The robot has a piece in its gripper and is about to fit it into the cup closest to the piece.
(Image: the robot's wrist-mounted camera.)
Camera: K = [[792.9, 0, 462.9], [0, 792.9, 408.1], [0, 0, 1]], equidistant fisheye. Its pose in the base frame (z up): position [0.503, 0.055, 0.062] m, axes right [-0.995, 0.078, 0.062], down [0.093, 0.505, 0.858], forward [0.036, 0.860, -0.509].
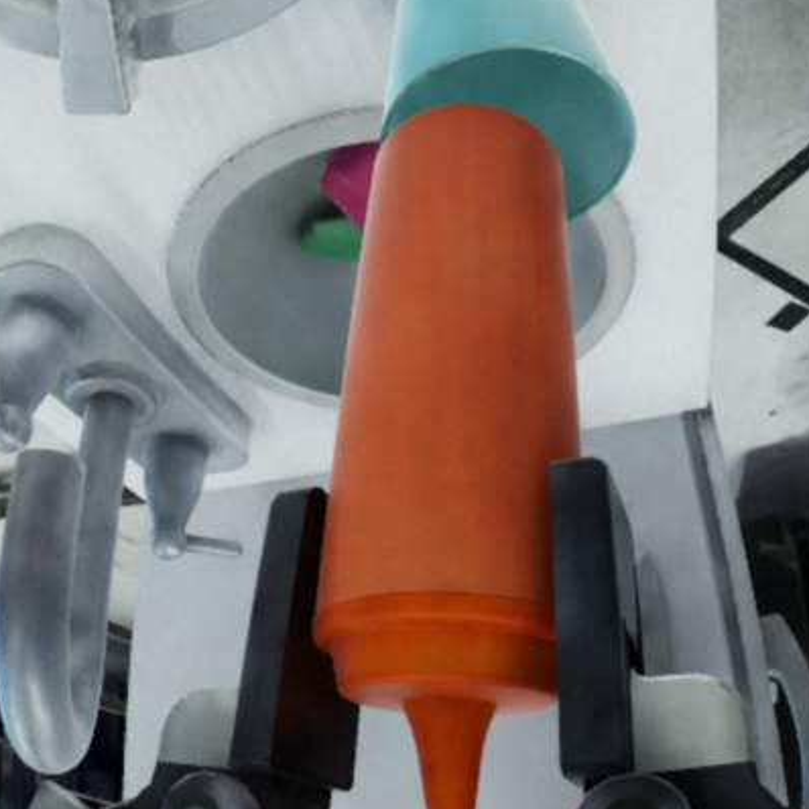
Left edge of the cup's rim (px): (387, 166)
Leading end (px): (468, 173)

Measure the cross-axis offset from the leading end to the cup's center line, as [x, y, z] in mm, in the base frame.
[-7.9, -1.1, 0.0]
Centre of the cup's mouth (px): (509, 150)
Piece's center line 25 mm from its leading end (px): (464, 278)
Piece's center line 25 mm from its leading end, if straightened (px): (478, 278)
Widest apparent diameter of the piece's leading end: 187 px
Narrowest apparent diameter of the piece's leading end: 136 px
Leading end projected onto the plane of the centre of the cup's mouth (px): (466, 158)
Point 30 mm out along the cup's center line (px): (528, 273)
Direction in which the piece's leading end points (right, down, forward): [0.03, -0.86, 0.51]

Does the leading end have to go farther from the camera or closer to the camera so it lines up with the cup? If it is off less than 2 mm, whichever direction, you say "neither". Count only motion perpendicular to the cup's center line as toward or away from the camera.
neither

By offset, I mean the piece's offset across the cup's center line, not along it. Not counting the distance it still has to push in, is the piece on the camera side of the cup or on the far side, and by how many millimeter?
On the far side, 0.8 mm.

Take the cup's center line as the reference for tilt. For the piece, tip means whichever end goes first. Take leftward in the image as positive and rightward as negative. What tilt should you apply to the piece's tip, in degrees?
5°

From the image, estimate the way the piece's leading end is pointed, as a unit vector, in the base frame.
[-0.09, 0.01, -1.00]

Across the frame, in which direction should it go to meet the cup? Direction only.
right

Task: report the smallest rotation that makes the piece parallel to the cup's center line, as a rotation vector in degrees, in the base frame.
[0, -5, 0]
